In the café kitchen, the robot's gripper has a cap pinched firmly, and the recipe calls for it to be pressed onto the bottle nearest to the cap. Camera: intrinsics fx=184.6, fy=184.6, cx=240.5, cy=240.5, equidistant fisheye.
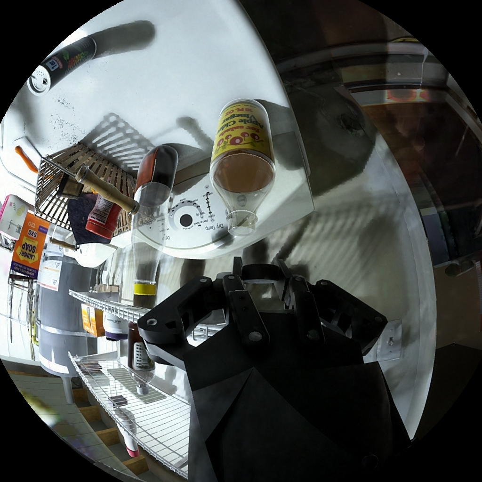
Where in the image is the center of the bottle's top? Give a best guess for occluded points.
[241, 231]

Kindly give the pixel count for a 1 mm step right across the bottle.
1.1

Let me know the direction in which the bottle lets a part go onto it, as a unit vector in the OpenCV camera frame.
[0.01, -0.94, 0.34]

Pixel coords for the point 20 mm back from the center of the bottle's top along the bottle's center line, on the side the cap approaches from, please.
[241, 253]

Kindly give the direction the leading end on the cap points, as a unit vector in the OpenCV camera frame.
[0.04, -0.94, 0.34]

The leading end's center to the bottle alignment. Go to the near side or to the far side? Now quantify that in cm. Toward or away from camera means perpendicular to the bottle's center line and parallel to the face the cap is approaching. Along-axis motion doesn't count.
Hard to tell from this view: probably between 0.40 cm to the near side and 0.70 cm to the far side. I'd look again from closer, or from another side.

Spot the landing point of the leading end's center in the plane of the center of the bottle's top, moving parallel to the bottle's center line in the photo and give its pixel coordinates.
[259, 230]

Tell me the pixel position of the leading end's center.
[260, 267]

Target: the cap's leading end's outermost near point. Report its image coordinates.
[261, 263]
